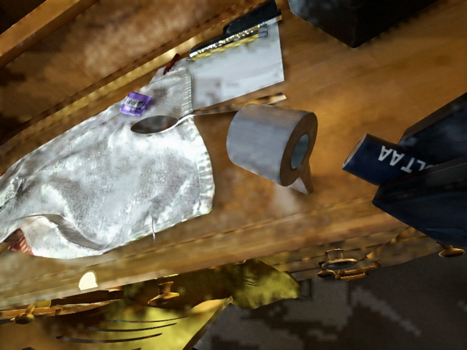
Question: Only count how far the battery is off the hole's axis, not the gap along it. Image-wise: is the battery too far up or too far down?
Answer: Too far up
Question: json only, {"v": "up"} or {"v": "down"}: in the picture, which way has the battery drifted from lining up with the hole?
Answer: {"v": "up"}
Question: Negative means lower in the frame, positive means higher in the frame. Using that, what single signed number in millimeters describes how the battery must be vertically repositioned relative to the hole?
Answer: -6 mm
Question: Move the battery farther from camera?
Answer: Yes
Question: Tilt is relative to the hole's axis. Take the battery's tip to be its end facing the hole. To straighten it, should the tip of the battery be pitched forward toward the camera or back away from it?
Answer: The tip should be pitched back away from the camera.
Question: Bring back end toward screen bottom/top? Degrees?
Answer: Toward screen top, 10°
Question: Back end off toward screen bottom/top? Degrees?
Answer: Toward screen bottom, 10°
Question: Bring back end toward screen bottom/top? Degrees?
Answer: Toward screen top, 10°
